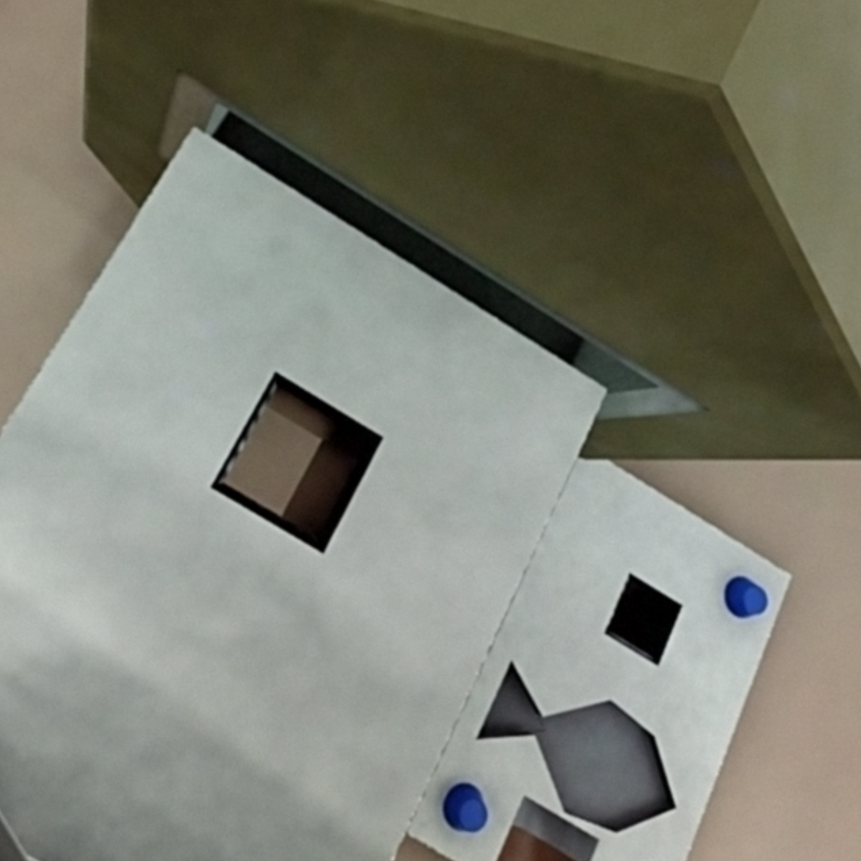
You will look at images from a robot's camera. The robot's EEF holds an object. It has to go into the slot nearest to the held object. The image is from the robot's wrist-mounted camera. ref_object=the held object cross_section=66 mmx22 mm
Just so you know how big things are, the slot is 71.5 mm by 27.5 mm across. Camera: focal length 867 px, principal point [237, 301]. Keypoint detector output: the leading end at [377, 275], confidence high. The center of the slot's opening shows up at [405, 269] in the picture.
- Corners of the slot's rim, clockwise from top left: [216, 102], [660, 387], [552, 400], [189, 170]
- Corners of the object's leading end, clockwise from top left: [194, 125], [608, 389], [524, 395], [171, 174]
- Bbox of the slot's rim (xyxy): [189, 102, 660, 400]
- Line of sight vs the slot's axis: 68 deg
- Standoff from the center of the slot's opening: 0.0043 m
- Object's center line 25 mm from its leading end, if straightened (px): [293, 425]
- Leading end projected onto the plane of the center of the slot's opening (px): [391, 250]

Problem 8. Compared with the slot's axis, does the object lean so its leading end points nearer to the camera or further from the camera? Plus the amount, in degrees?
Nearer, 1 deg

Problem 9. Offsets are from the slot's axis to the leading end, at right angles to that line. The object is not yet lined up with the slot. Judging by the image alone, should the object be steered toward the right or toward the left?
Toward the right

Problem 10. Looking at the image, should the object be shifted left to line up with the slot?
No

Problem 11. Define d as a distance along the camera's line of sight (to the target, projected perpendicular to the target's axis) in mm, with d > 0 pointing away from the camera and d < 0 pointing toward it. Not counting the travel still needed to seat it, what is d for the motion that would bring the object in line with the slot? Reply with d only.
3.9

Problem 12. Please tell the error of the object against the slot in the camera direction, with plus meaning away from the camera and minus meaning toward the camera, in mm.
-3.9 mm

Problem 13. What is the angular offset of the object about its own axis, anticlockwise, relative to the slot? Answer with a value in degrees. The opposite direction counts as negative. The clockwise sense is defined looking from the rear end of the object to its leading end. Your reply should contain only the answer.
-2
